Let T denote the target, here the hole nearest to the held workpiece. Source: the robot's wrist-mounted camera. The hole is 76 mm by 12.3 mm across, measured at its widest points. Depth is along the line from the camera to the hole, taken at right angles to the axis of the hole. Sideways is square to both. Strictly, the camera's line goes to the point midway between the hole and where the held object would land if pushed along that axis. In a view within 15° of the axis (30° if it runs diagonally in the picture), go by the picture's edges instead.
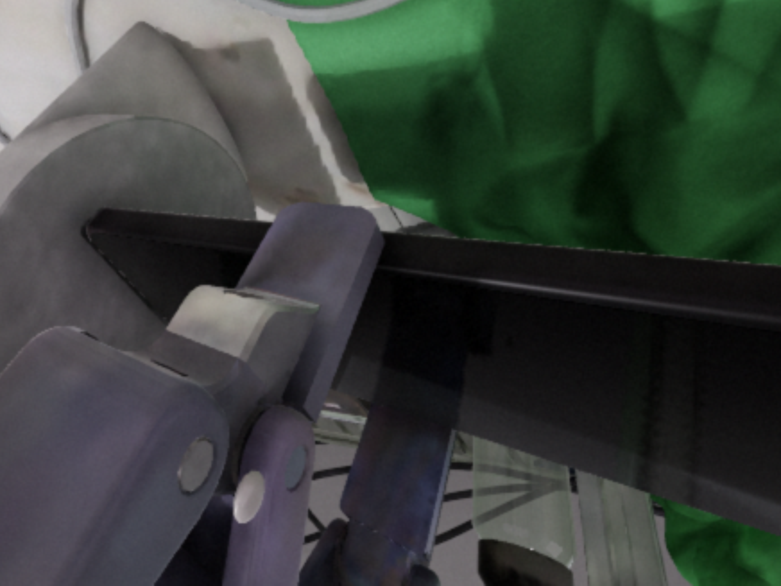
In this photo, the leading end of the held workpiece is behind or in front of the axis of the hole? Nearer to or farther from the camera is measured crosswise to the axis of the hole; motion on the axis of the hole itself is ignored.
In front

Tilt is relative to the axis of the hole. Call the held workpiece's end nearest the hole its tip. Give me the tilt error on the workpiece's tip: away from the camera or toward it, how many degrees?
Toward the camera, 2°

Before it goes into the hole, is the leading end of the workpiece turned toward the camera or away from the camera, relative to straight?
toward

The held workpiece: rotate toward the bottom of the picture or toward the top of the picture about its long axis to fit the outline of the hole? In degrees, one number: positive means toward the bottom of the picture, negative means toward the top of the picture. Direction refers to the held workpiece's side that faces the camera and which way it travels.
-1

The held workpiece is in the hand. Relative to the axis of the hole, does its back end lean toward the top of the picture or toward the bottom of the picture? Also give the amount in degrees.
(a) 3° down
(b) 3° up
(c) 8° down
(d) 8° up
d
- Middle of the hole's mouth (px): [148, 283]
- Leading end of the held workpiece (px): [143, 280]
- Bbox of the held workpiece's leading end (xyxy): [81, 213, 192, 336]
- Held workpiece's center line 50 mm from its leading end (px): [253, 305]
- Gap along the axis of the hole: 6.6 mm
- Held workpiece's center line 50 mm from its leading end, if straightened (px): [242, 327]
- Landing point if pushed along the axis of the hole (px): [133, 275]
